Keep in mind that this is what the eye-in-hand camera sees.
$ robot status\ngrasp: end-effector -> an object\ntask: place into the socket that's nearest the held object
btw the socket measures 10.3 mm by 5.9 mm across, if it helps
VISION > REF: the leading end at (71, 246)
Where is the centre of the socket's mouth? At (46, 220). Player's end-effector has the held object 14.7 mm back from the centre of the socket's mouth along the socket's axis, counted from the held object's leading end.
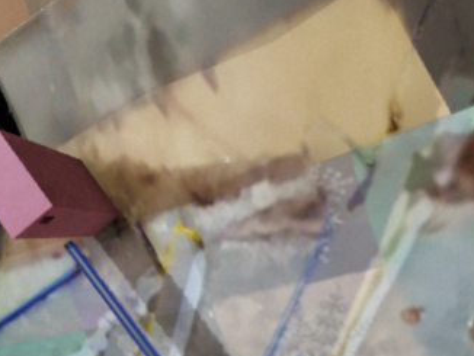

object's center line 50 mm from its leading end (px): (129, 323)
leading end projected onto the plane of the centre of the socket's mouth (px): (53, 221)
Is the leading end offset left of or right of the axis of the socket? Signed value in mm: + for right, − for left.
2
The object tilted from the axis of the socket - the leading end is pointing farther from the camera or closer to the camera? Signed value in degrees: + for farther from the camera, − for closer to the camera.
23
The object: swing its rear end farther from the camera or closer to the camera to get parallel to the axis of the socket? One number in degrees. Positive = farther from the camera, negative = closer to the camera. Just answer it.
23
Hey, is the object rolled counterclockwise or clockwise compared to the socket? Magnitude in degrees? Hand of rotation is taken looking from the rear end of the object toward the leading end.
Can't tell exactly from this view: somewhere between 38° clockwise and 2° clockwise. I'd look again from closer, or from another side.
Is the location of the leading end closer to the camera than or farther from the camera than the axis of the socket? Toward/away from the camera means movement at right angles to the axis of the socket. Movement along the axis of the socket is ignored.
farther
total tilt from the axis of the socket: 23°
